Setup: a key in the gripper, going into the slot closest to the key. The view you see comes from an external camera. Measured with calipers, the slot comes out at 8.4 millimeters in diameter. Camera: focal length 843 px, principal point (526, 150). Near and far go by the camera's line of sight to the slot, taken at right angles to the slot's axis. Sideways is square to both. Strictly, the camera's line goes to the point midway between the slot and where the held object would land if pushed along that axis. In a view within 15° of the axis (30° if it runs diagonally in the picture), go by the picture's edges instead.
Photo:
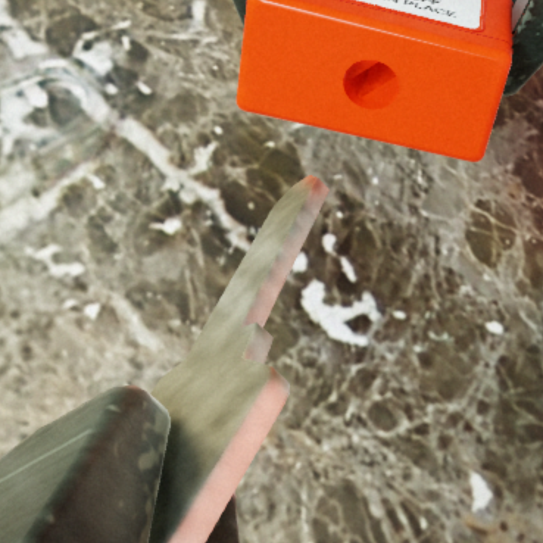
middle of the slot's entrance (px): (371, 85)
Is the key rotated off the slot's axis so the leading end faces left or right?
right
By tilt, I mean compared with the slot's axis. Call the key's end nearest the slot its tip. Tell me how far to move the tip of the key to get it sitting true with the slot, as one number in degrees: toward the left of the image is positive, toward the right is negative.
5°
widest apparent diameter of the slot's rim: 57 px
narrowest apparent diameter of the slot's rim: 49 px
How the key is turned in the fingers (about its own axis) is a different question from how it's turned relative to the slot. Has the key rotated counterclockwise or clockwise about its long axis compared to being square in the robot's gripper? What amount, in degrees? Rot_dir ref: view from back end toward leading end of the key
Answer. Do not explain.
counterclockwise, 2°
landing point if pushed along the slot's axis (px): (346, 78)
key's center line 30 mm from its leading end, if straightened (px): (240, 372)
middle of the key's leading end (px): (308, 185)
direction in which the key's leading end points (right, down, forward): [0.05, -0.48, 0.87]
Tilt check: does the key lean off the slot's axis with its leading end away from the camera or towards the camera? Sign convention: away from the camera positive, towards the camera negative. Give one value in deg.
1
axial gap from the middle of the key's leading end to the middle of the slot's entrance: 28.3 mm
